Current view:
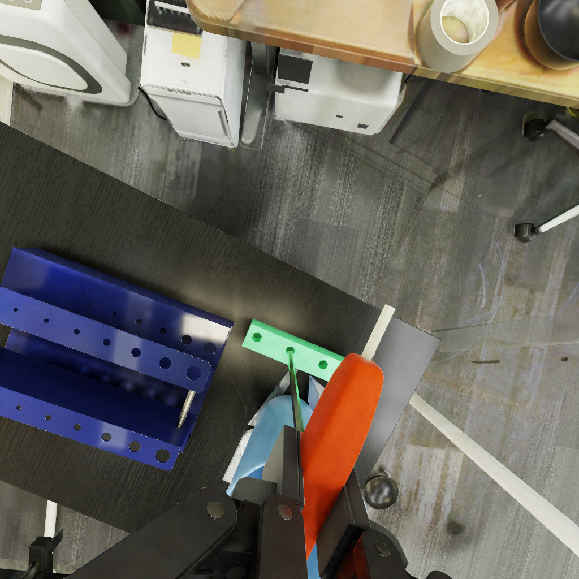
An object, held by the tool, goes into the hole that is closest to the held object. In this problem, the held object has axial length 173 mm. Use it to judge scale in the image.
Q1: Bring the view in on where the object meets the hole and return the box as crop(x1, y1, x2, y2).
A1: crop(240, 290, 340, 390)
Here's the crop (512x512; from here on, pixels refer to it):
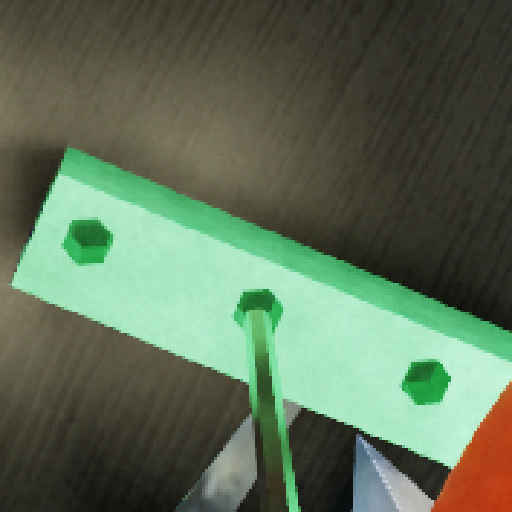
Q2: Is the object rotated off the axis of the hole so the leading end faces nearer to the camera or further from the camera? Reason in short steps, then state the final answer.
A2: If it were straight, the object would be seen about 17° from end-on
It's seen about 15° from end-on
Its back end leans 17 - 15 = 2° nearer to the camera, so its leading end points further from the camera
Answer: Further
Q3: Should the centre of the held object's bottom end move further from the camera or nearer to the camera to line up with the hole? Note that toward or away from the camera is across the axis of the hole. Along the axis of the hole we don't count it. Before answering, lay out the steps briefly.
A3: Leading end at (256, 319), hole at (258, 312)
Gap along the axis ≈ 15.1 mm
Pushed straight in, it lands at (252, 294)
Its miss has a component of 18.7 px nearer to the camera
Scale that way ≈ 5.55 px/mm
Offset = 18.7 / 5.55 = 3.4 mm
Answer: Further
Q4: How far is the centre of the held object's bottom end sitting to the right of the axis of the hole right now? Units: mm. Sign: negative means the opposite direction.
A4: -0.5
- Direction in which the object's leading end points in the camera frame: [-0.05, -0.06, 1.00]
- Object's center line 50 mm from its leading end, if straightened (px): (274, 425)
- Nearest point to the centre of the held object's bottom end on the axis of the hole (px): (263, 338)
